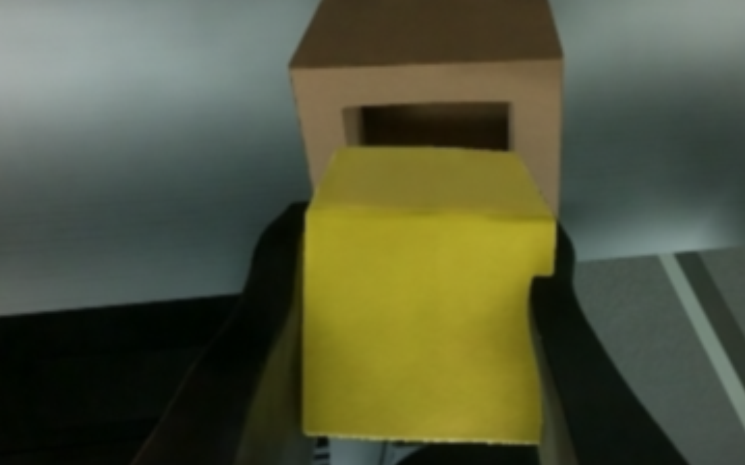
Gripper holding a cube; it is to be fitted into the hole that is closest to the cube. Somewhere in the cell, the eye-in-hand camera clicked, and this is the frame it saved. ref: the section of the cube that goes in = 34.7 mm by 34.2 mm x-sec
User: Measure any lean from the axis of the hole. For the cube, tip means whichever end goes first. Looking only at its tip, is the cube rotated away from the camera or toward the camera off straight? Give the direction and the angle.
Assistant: Away from the camera, 21°
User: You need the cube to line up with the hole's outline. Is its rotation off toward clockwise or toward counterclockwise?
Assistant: It's off toward clockwise.
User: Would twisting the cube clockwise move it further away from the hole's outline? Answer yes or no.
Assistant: Yes
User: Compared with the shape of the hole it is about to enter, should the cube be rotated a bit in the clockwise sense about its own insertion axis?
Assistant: No
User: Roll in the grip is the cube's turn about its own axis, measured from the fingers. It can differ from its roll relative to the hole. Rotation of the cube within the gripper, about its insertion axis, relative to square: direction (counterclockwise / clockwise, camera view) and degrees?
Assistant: clockwise, 5°
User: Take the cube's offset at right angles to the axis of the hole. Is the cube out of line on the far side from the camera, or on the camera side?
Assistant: On the camera side, 7 mm.
